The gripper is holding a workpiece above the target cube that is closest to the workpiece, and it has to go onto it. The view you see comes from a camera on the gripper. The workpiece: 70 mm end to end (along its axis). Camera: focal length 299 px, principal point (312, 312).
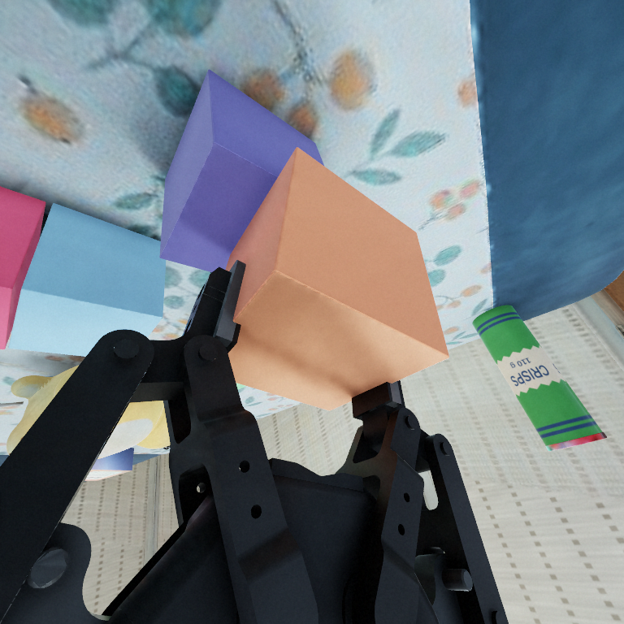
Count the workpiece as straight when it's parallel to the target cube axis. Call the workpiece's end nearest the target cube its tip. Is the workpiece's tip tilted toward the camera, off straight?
No.

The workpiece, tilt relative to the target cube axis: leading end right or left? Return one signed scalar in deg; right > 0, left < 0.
+14

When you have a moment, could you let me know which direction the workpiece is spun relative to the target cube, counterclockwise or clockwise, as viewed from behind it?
Counterclockwise

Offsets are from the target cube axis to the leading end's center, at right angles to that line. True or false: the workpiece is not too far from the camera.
False

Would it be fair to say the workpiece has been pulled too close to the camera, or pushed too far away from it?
pushed

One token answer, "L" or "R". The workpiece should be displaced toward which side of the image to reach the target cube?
L

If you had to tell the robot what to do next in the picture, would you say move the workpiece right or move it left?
I'd say move it left.

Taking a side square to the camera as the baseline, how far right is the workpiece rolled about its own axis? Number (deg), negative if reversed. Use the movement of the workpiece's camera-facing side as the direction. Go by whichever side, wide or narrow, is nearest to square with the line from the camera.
+33

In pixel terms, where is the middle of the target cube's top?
(251, 236)

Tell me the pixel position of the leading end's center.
(318, 244)

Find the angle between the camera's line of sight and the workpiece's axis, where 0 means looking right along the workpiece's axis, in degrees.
39 degrees

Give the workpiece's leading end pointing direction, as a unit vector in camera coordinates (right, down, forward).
[0.05, -0.79, 0.61]

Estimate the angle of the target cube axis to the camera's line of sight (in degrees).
43 degrees

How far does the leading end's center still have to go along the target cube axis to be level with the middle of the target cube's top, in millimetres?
12.5 mm

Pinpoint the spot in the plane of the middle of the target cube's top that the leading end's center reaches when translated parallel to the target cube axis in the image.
(313, 227)
